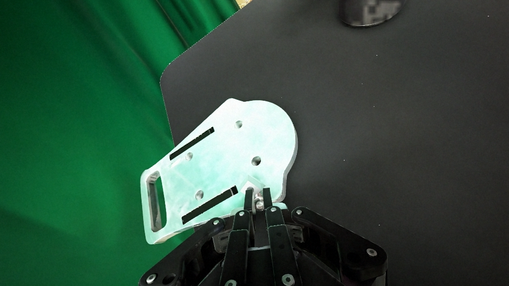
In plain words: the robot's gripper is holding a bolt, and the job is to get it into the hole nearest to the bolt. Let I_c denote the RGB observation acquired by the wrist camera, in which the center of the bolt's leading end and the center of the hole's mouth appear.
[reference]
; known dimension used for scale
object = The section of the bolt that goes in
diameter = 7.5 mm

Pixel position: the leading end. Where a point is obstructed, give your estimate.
(258, 196)

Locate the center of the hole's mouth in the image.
(250, 190)

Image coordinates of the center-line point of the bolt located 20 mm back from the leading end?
(259, 203)

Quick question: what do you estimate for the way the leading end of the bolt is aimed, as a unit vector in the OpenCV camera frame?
[-0.01, -0.07, 1.00]

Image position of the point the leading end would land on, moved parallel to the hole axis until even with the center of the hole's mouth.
(258, 195)

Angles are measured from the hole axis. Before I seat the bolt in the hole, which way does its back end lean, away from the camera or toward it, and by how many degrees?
Toward the camera, by 6 degrees.

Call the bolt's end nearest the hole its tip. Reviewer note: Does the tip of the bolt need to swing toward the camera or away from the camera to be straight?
The tip needs to swing 6° toward the camera.

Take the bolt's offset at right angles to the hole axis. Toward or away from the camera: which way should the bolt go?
Toward the camera

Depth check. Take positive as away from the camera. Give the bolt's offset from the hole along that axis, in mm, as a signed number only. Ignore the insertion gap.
+7.4

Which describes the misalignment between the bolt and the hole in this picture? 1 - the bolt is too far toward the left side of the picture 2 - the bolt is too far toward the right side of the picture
2
